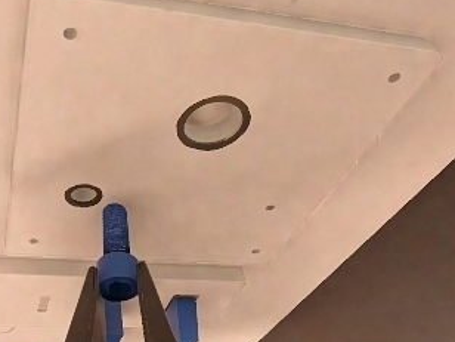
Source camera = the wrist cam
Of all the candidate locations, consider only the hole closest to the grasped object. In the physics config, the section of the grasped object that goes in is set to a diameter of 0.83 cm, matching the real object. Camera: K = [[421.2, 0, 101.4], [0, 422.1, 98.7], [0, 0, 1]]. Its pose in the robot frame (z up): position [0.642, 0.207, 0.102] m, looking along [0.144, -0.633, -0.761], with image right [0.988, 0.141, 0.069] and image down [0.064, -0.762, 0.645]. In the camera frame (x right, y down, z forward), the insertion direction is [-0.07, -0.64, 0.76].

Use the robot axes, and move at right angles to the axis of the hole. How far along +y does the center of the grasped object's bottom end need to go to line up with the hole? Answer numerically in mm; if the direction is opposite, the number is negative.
4.0
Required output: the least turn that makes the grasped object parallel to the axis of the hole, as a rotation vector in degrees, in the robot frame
[6, 3, 0]
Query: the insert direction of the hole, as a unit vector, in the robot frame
[0.00, 0.00, -1.00]
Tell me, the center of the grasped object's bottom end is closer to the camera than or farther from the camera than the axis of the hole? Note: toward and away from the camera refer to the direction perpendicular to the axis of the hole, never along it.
Farther
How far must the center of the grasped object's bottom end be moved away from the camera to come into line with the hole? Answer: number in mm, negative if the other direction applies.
-5.9
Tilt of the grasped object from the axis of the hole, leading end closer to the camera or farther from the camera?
Farther
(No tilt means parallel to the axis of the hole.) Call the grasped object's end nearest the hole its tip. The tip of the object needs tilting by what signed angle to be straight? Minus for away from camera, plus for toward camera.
+6°
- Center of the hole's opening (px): (83, 196)
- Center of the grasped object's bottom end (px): (114, 211)
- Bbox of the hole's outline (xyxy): [70, 187, 96, 204]
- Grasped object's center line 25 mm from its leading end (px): (118, 279)
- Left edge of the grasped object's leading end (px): (102, 212)
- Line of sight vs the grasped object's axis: 49 deg
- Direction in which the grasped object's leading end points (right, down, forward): [-0.02, -0.56, 0.83]
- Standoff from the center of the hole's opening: 3.0 mm
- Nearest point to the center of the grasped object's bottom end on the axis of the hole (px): (83, 203)
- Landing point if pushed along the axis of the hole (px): (113, 204)
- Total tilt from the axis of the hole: 7 deg
